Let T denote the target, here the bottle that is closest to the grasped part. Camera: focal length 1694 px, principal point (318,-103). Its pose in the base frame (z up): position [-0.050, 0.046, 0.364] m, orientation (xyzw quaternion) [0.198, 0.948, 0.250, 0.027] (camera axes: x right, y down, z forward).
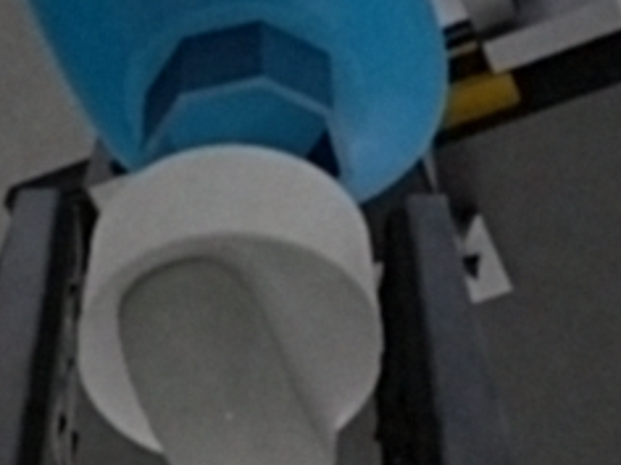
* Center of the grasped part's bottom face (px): (231,257)
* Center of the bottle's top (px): (247,163)
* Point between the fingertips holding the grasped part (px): (231,288)
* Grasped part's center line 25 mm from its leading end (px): (230,422)
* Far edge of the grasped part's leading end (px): (232,360)
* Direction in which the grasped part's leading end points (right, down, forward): [-0.04, -0.48, 0.88]
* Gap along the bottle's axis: 19 mm
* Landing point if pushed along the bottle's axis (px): (230,152)
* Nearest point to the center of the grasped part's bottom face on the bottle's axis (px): (249,268)
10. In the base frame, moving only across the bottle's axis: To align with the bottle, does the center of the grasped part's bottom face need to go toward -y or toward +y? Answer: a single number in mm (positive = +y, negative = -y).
+2
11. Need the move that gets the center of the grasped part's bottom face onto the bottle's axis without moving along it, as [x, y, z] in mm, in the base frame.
[-1.2, 2.4, 0.0]
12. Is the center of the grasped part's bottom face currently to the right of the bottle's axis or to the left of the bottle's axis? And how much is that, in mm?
Left, 2 mm
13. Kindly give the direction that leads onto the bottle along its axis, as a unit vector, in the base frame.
[0.00, 0.00, -1.00]
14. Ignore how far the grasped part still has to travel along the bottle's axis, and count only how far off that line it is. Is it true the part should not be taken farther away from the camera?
No
